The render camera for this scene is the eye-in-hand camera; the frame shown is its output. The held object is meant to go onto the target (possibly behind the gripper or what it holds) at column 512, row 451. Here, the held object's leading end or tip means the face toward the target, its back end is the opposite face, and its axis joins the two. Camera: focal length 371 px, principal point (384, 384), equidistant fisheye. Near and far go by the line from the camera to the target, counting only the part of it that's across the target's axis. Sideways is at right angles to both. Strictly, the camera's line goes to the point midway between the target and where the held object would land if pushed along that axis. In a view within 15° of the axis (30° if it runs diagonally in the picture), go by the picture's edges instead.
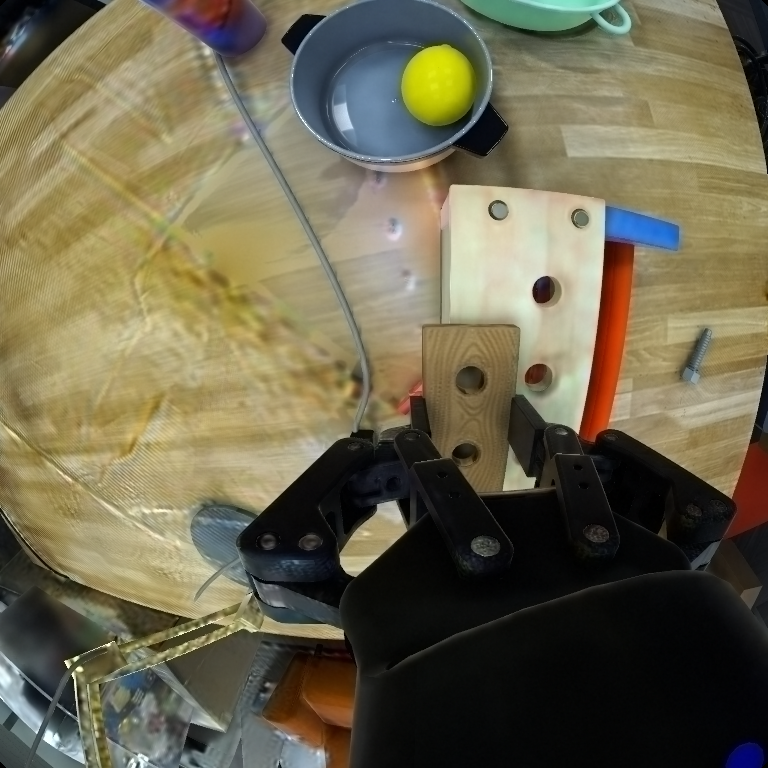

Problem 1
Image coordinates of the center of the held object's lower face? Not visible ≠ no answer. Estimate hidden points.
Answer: (465, 416)
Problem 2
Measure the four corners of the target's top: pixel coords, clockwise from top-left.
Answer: (448, 183), (606, 198), (528, 596), (430, 597)
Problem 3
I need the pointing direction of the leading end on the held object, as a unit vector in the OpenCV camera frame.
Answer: [0.05, -0.34, 0.94]
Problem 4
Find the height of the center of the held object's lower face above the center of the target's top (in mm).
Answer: 4.6 mm
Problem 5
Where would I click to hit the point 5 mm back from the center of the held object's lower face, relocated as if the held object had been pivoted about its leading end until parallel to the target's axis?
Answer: (466, 421)
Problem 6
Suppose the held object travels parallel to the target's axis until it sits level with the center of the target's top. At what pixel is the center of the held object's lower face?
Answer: (465, 411)
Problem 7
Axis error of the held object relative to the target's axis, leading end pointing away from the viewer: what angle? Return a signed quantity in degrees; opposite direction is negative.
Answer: 1
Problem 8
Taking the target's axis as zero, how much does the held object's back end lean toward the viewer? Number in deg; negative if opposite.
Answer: 1
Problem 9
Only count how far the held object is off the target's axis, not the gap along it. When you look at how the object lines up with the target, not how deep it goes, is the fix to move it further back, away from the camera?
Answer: Yes
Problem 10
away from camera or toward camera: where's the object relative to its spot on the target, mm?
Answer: toward camera, 29.5 mm
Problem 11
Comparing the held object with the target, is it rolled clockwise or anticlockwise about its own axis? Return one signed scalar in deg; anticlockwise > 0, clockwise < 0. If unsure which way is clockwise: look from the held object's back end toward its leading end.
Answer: 0
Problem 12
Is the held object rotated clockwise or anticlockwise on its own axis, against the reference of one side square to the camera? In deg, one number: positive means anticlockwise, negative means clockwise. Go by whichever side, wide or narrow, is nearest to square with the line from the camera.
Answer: -22
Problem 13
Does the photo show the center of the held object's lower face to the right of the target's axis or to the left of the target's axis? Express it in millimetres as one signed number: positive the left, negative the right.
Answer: 17.1
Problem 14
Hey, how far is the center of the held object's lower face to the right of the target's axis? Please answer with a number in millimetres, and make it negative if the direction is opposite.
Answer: -17.1
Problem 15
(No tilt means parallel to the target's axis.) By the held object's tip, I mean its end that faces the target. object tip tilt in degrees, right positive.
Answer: -4
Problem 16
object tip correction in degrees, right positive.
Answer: 4
